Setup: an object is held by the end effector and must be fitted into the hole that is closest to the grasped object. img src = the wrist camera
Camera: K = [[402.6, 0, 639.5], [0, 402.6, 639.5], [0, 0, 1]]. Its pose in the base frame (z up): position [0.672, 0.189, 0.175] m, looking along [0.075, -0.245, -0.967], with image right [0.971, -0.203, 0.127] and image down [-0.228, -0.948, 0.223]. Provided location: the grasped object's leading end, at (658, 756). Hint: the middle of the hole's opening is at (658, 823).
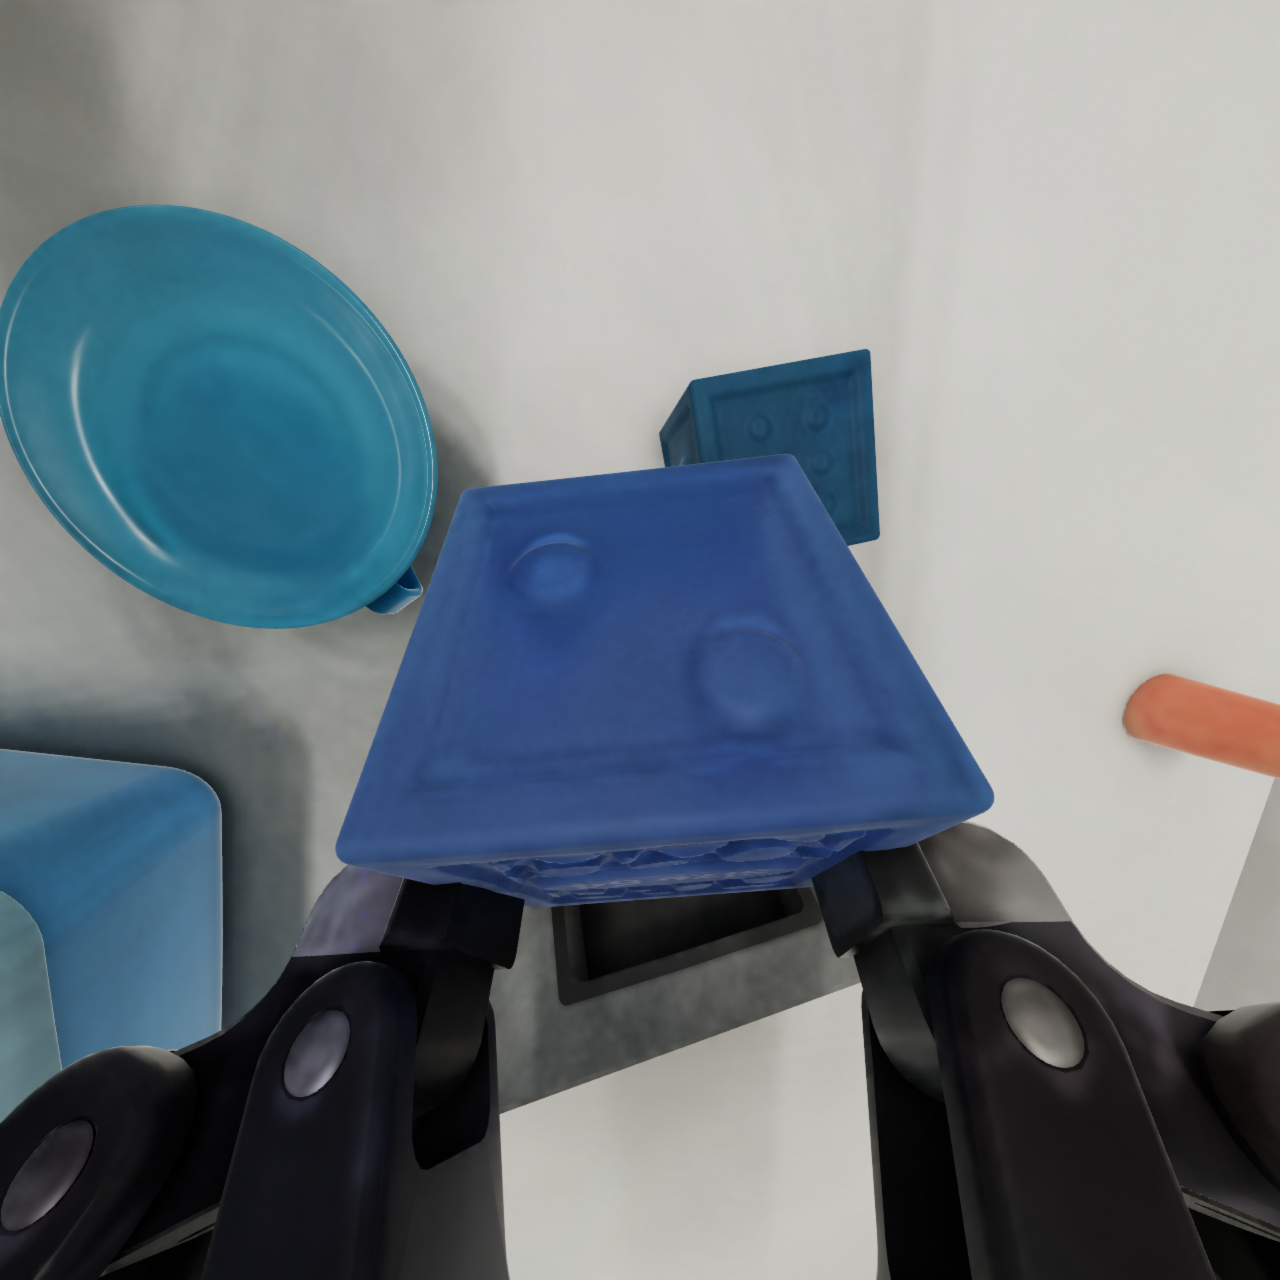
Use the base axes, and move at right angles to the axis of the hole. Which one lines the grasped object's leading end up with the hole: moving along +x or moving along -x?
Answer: -x
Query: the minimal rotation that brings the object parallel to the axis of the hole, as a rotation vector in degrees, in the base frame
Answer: [-6, 0, 0]
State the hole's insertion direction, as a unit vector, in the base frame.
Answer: [0.00, -0.85, -0.53]
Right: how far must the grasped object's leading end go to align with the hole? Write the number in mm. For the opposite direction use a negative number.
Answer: -3.0
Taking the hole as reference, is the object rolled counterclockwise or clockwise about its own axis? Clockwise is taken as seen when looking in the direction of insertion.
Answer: clockwise
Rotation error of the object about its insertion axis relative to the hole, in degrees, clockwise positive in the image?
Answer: +10.9
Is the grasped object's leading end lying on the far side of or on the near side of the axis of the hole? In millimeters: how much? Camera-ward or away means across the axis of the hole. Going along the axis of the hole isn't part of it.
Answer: 4.1 mm to the far side
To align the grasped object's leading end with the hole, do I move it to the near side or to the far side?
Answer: near side
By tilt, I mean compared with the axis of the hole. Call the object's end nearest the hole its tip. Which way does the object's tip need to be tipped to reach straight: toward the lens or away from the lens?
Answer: Toward the lens, by 6.0°.
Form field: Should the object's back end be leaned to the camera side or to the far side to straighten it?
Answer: The back end should be leaned 6.0° to the far side.
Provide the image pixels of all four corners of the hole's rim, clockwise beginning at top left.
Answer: (548, 760), (715, 713), (806, 909), (571, 989)
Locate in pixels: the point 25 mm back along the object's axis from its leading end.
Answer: (651, 702)
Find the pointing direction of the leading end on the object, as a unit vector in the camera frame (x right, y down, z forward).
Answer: [0.08, 0.61, 0.79]
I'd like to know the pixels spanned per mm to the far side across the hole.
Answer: 3.9
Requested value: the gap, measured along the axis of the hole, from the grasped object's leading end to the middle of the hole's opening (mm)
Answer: 28.9
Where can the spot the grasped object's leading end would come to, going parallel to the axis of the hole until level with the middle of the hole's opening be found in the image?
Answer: (666, 806)
